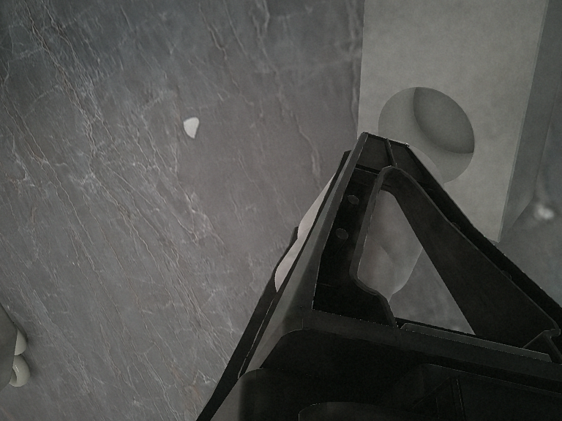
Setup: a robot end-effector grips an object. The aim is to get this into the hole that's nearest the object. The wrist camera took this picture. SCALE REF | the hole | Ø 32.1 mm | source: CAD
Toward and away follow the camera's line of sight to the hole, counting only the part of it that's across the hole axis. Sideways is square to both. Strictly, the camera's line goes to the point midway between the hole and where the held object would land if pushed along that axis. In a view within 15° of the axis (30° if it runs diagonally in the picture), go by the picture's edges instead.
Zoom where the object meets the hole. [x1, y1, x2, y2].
[320, 70, 540, 290]
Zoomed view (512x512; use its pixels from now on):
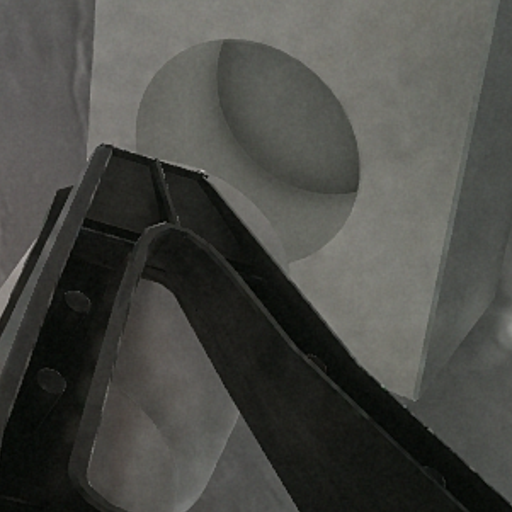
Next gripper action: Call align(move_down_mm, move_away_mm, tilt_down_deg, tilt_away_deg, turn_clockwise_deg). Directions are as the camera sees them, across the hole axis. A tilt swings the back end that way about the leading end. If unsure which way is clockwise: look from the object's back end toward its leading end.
align(-4.1, 0.1, -11, 2, 0)
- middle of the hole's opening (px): (242, 155)
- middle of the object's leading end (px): (172, 259)
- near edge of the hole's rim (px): (325, 82)
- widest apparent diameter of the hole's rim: 242 px
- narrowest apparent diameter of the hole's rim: 206 px
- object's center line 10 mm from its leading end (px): (145, 305)
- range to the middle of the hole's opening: 21.0 cm
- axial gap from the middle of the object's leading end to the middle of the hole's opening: 26.1 mm
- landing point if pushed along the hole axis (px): (263, 178)
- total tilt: 11.0 degrees
